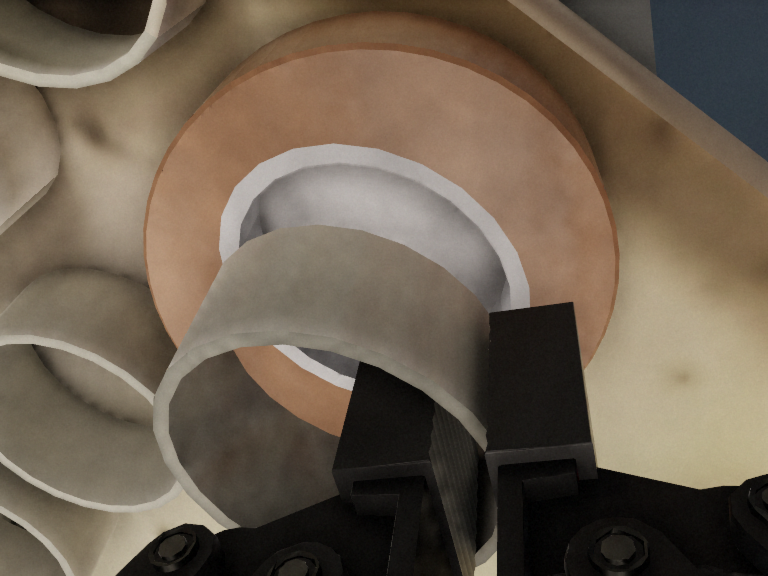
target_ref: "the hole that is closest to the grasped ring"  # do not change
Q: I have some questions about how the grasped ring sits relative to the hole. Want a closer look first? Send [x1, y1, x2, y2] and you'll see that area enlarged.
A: [200, 0, 660, 460]
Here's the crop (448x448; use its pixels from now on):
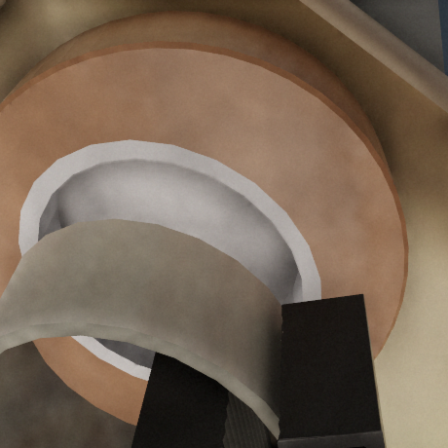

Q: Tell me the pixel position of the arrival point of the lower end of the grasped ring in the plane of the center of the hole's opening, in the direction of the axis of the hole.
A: [170, 277]

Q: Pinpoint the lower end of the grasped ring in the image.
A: [157, 341]

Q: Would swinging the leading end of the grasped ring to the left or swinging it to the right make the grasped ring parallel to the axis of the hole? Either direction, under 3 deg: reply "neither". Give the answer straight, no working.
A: neither

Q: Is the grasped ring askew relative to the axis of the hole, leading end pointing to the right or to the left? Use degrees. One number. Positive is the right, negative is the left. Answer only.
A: +0.5

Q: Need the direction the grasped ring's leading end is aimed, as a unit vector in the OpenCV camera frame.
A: [0.11, -0.54, 0.84]

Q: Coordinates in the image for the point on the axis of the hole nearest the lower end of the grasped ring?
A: [158, 340]

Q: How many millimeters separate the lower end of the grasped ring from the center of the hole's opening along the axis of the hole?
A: 14 mm

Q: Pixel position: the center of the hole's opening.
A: [170, 277]

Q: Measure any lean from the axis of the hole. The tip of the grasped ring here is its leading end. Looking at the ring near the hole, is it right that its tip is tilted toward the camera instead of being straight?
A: Yes

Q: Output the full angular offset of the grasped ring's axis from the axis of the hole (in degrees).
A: 2.2
